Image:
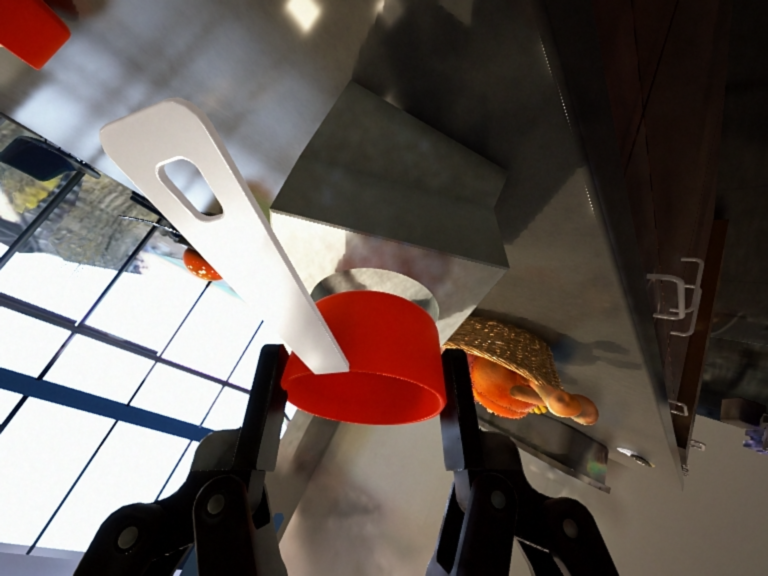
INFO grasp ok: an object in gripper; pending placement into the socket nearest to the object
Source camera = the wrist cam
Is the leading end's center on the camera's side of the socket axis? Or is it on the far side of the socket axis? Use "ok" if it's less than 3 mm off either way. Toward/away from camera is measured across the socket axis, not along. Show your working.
Leading end at (371, 326), socket at (373, 312)
Gap along the axis ≈ 11.6 mm
Pushed straight in, it lands at (373, 305)
Its miss has a component of 6.9 px towards the camera
Scale that way ≈ 1.2 px/mm
Offset = 6.9 / 1.2 = 5.8 mm
Final answer: camera's side

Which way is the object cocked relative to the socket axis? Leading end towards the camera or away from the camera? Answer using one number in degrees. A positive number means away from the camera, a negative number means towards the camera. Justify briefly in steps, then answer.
If it were straight, the object would be seen about 58° from end-on
It's seen about 59° from end-on
Its rear end leans 59 - 58 = 1° away from the camera, so its leading end points towards the camera
Final answer: -1
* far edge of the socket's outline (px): (369, 343)
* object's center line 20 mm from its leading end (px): (366, 369)
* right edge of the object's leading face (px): (432, 333)
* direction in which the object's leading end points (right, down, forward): [0.07, -0.77, 0.63]
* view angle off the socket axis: 55°
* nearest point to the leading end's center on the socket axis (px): (371, 333)
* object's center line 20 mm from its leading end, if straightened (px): (365, 368)
